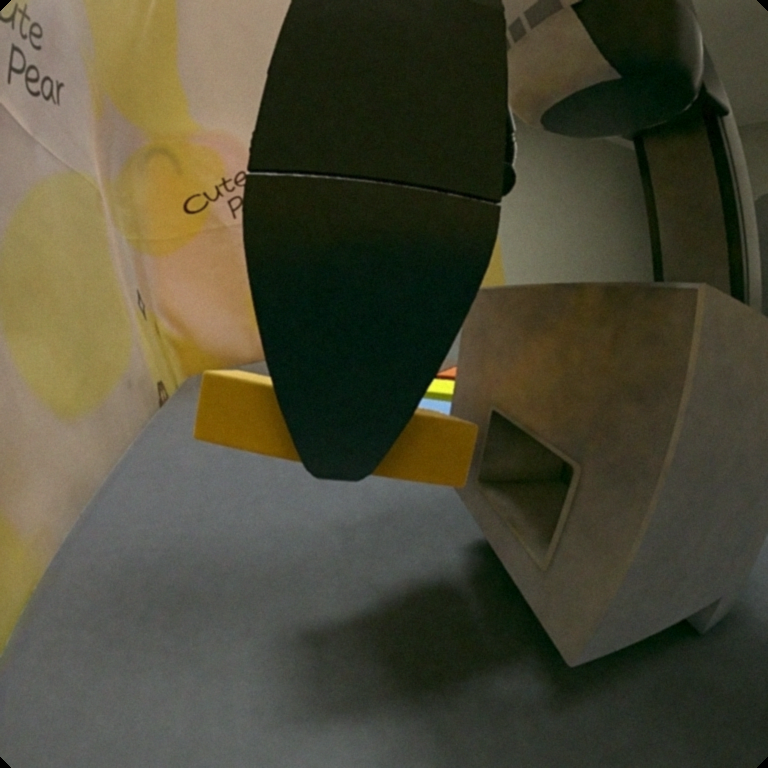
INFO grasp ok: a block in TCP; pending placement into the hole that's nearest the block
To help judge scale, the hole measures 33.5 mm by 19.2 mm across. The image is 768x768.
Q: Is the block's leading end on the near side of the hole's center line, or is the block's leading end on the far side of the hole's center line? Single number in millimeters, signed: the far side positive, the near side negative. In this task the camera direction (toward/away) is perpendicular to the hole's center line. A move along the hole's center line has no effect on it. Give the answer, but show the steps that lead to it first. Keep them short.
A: Leading end at [450, 444], hole at [515, 477]
Gap along the axis ≈ 7.1 mm
Pushed straight in, it lands at [477, 445]
Its miss has a component of 39.2 px to the far side
Scale that way ≈ 1.95 px/mm
Offset = 39.2 / 1.95 = 20.1 mm
Answer: 20.1
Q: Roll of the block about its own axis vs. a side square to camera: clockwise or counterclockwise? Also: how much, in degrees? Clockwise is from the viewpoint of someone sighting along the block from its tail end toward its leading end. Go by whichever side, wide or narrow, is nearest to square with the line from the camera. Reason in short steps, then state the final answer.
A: Across its leading end, its midline runs from [444, 472] to [457, 417]
Square to the camera, that would run from [445, 472] to [455, 416]
So it's rolled about 8° clockwise
Answer: 8° clockwise
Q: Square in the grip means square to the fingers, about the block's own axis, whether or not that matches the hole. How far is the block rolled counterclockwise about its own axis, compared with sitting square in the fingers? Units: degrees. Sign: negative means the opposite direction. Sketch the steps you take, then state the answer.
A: Across its leading end, its midline runs from [444, 472] to [457, 417]
Square in the fingers, that would run from [442, 469] to [459, 418]
So it's rolled about 14° counterclockwise
Answer: 14
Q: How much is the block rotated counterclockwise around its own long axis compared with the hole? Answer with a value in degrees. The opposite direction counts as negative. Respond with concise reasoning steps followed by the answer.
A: Across its leading end, its midline runs from [444, 472] to [457, 417]
Matched to the hole, that would run from [443, 470] to [458, 418]
So it's rolled about 11° counterclockwise
Answer: 11
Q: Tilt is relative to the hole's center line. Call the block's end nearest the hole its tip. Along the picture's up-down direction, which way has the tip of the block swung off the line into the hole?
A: Downward
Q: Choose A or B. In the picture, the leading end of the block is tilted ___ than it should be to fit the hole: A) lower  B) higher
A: A
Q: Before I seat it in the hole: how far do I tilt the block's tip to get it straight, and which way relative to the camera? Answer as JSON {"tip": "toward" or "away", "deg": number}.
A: {"tip": "toward", "deg": 2}
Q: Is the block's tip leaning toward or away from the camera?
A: It's leaning away from the camera.
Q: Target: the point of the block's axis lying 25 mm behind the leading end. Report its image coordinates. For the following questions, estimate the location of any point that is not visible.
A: [351, 427]
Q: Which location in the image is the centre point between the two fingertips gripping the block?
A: [338, 446]
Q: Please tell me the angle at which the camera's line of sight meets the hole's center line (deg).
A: 60
